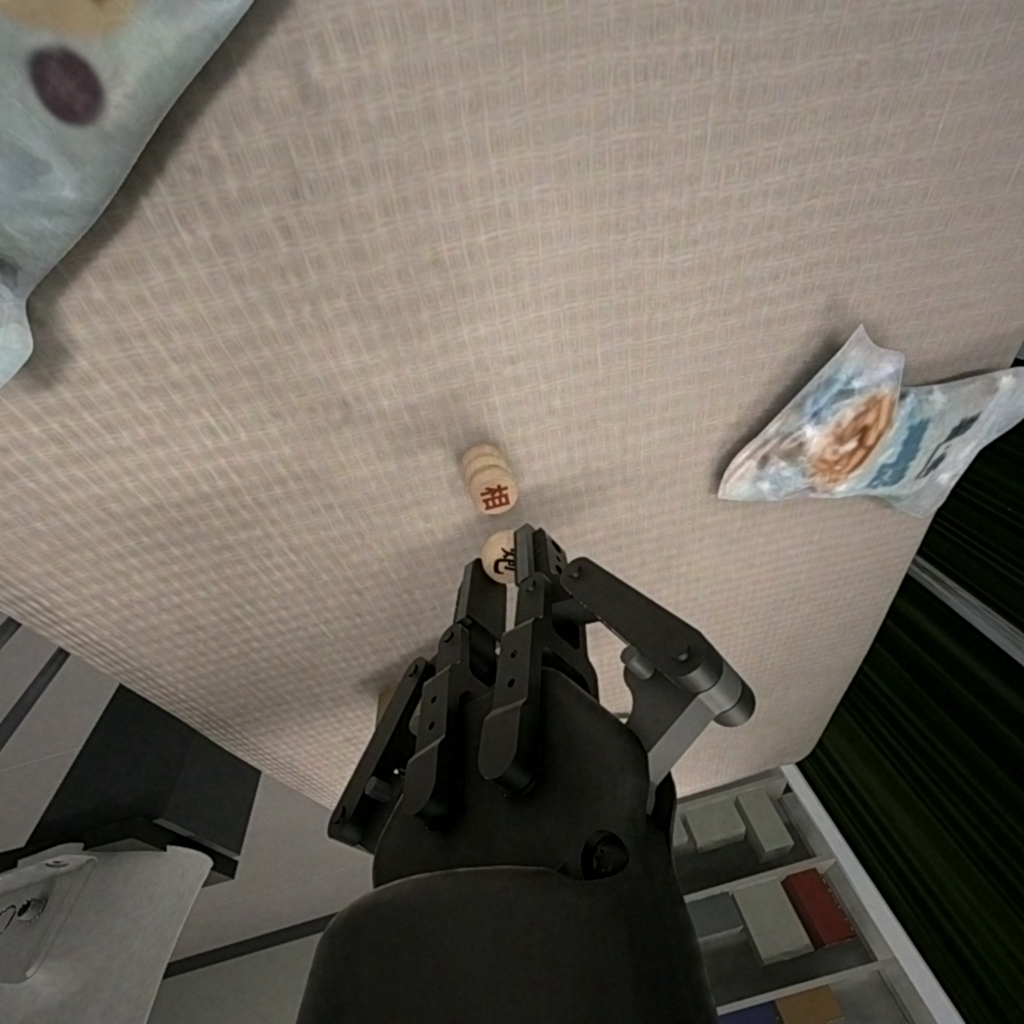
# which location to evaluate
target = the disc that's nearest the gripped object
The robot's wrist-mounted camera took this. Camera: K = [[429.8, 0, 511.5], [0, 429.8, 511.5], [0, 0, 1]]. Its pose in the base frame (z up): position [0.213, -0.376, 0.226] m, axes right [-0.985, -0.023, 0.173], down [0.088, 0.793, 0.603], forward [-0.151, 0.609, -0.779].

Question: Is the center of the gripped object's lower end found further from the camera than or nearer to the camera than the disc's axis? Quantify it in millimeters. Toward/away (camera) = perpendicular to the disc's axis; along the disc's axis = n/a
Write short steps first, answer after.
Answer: Leading end at (510, 550), disc at (495, 496)
Gap along the axis ≈ 27.8 mm
Pushed straight on, it lands at (500, 514)
Its miss has a component of 18.4 px further from the camera
Scale that way ≈ 1.56 px/mm
Offset = 18.4 / 1.56 = 11.8 mm
So: further, 11.8 mm

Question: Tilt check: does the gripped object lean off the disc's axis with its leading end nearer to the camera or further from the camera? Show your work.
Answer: Leading end at (510, 550)
10 mm back along its center line: (508, 562)
If it were straight, that would be at (513, 565)
The difference has a component of 3.3 px nearer to the camera
At about 1.58 px/mm, that's 3.3 / 1.58 = 2.1 mm
Its rear end leans asin(2.1 / 10) = 12° that way, so its leading end points further from the camera
So: further

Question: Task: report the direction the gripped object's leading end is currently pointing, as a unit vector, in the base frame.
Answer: [-0.24, 0.17, -0.96]

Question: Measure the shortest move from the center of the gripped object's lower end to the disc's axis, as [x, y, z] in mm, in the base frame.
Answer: [2.8, -11.5, 0.0]

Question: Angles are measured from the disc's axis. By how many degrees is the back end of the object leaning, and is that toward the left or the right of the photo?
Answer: 12°, toward the left.

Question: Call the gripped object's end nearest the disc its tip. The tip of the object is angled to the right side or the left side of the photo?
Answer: It is angled to the right side.

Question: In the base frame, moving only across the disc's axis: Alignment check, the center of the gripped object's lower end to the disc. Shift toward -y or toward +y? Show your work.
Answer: Move to the right ≈ -0.5 mm, along [-0.98, -0.20, 0.00]
Move further from the camera ≈ -11.8 mm, along [-0.20, 0.98, 0.00]
y: -0.5 × -0.2 + -11.8 × 0.98 = -11.5 mm
So: -y

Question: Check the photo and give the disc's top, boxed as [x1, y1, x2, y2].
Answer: [472, 477, 518, 515]

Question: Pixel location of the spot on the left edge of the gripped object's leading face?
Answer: (485, 554)

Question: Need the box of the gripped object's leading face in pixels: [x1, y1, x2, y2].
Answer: [485, 528, 535, 571]

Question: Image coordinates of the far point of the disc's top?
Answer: (499, 514)

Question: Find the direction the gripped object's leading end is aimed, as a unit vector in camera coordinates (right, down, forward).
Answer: [0.07, -0.47, 0.88]

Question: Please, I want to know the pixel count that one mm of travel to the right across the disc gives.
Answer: 2.0

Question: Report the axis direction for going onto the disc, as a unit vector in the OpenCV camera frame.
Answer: [-0.17, -0.60, 0.78]

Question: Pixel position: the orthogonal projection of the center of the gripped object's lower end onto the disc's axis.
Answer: (504, 532)

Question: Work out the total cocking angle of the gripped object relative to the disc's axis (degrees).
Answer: 17 deg
